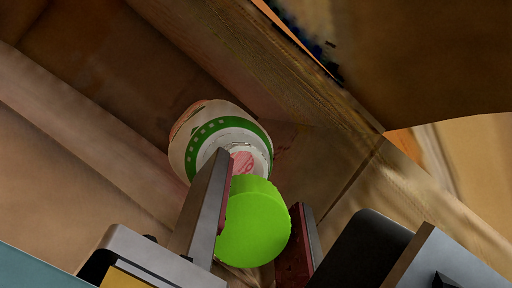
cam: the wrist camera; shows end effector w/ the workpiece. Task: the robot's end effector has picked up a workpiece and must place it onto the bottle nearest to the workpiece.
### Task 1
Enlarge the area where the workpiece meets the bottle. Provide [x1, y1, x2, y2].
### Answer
[160, 100, 330, 270]
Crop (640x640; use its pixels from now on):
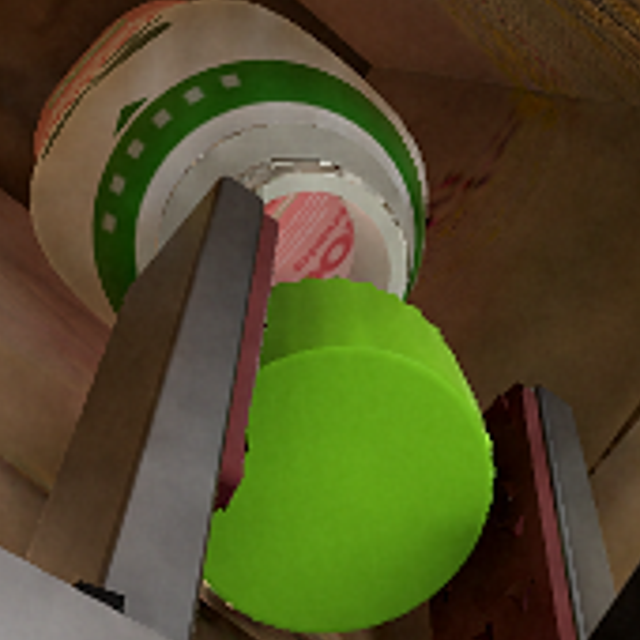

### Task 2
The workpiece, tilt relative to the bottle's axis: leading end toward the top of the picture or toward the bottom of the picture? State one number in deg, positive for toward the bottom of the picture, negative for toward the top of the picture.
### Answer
-8

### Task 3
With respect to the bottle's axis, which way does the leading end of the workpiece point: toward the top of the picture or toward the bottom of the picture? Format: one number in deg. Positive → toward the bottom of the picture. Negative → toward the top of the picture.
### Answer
-8

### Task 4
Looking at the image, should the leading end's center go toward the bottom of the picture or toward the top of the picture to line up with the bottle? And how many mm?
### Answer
Up, 10.4 mm

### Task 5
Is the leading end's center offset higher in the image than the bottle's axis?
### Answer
No

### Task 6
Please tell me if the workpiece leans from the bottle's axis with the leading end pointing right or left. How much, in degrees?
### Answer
Right, 5°

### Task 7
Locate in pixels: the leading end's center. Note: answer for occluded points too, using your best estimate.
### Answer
(316, 418)

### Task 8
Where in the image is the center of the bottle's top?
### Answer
(308, 274)

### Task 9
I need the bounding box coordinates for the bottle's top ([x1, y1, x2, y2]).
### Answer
[207, 174, 405, 373]

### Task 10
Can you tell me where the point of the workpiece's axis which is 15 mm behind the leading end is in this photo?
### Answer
(335, 488)

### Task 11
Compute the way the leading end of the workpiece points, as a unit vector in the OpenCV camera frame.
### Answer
[-0.15, -0.25, 0.96]

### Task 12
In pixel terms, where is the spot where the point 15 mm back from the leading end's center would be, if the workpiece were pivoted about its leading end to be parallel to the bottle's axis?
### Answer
(348, 467)

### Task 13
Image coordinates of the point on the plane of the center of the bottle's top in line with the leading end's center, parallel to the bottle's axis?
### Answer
(278, 359)
